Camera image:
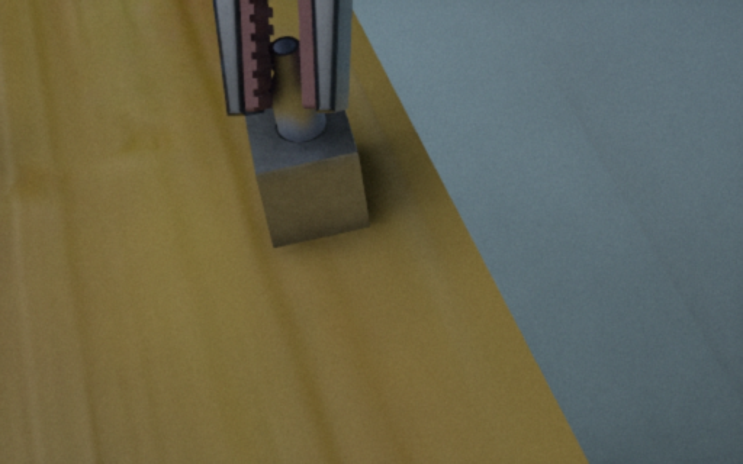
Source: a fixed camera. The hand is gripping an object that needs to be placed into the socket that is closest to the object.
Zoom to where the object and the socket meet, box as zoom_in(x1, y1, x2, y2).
zoom_in(240, 30, 410, 200)
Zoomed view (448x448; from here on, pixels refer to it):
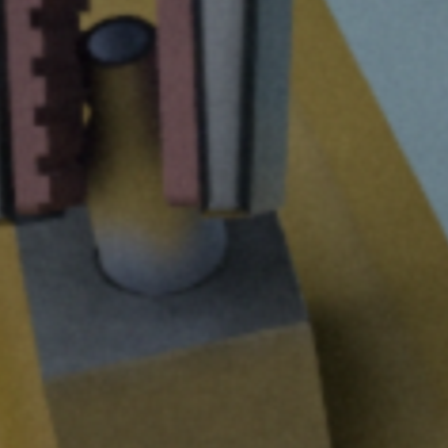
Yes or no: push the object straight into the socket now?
No. Tilt the object's top 4° further from the camera, pivoting on its leading end. Shift the object 1.7 mm further from the camera. Then guide it straight in.
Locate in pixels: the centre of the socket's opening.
(165, 247)
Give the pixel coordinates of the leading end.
(164, 250)
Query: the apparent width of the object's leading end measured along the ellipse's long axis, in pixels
127 px
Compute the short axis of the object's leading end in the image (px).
88 px
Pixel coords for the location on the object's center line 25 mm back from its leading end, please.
(117, 41)
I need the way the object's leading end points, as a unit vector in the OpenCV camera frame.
[0.12, 0.65, 0.75]
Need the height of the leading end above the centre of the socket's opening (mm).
1.1 mm
